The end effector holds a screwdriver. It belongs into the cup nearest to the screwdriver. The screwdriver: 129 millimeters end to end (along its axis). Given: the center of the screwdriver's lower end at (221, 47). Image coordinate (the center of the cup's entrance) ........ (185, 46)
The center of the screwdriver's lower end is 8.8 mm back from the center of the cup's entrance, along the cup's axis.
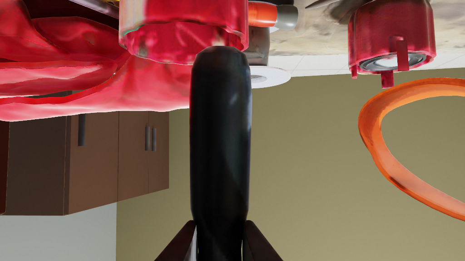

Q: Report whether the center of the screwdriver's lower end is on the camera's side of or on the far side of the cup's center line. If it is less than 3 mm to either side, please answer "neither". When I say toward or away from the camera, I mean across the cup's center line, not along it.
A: Camera's side
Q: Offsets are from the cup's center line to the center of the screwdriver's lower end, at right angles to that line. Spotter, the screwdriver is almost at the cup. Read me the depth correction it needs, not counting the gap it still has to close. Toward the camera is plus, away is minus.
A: -23 mm
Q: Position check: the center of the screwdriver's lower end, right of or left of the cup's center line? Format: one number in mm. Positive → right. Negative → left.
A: +13
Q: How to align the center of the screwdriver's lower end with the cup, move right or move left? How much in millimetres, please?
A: Left, 13 mm
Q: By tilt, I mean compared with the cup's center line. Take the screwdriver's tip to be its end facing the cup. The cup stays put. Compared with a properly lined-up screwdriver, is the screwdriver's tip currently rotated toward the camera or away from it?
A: The tip is rotated 12.5° toward the camera.
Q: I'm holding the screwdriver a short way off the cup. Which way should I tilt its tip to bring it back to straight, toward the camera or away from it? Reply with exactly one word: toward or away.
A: away
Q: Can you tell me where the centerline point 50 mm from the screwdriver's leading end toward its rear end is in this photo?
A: (220, 195)
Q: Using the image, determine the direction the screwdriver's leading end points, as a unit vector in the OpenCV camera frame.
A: [0.01, -0.99, -0.12]
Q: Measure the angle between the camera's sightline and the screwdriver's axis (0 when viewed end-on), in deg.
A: 82.5°
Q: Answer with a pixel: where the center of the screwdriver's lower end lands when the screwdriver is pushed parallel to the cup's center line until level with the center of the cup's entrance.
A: (220, 21)
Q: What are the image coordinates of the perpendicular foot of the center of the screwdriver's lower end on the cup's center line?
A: (185, 68)
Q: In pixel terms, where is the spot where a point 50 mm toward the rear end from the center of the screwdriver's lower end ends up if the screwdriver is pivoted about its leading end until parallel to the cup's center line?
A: (223, 203)
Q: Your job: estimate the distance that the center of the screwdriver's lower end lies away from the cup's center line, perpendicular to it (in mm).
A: 27 mm
